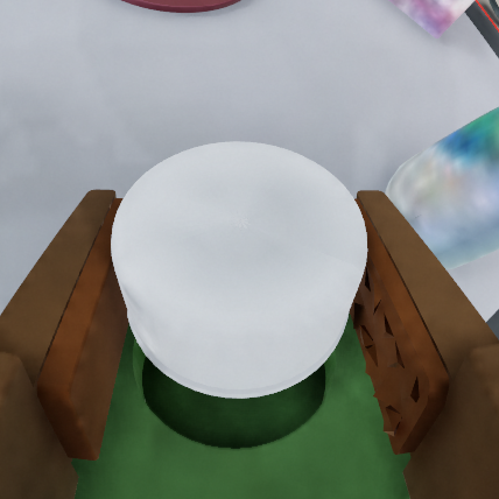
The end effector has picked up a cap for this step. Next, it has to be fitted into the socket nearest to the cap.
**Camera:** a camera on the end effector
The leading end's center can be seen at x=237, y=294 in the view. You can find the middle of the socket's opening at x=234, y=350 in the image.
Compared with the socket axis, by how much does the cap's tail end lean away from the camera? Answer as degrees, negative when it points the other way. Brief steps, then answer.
Leading end at x=237, y=294
10 mm back along its center line: x=239, y=252
If it were straight, that would be at x=238, y=249
The difference has a component of 3.1 px towards the camera
At about 6.4 px/mm, that's 3.1 / 6.4 = 0.5 mm
Its tail end leans asin(0.5 / 10) = 3° that way, so its leading end points away from the camera
Final answer: -3

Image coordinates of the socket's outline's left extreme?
x=133, y=346

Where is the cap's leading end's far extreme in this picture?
x=238, y=212

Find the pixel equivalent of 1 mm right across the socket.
6.0

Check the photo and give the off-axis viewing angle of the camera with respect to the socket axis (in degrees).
26

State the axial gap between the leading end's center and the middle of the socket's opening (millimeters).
16.3

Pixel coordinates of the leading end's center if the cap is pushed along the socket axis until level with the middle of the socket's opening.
x=236, y=347
